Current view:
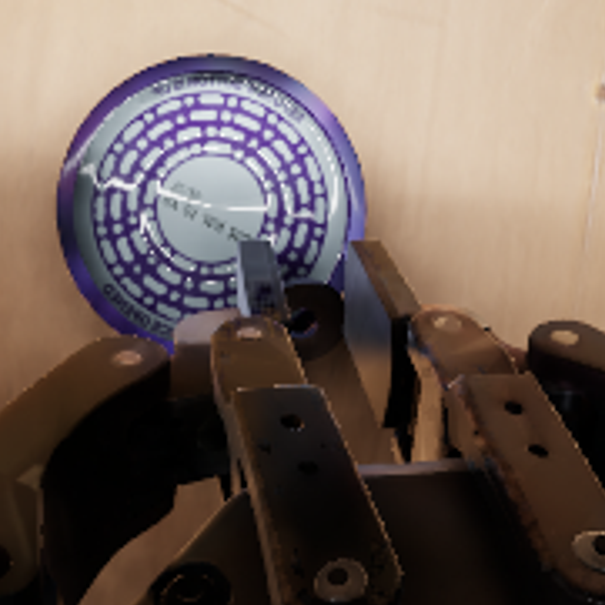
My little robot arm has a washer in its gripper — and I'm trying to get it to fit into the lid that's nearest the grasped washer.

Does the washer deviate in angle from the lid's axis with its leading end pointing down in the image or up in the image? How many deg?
Hard to tell from this view: probably between 40.0° up and 40.0° down. I'd look again from closer, or from another side.

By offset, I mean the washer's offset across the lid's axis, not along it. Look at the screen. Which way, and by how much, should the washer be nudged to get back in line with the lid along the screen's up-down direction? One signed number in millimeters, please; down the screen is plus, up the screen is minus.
-23.0 mm

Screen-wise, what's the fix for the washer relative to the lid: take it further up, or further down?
Take it further up on the screen.

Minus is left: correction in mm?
-18.3 mm
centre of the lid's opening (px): x=212, y=208
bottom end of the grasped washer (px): x=300, y=318
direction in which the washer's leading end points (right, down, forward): [-0.04, -0.54, 0.84]
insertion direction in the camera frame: [-0.02, -0.12, 0.99]

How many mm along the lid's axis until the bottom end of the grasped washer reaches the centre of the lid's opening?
Can't tell exactly when looking along the axis: probably 0 to 10 mm. A look from the side would help.
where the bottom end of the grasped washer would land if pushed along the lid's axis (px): x=296, y=316
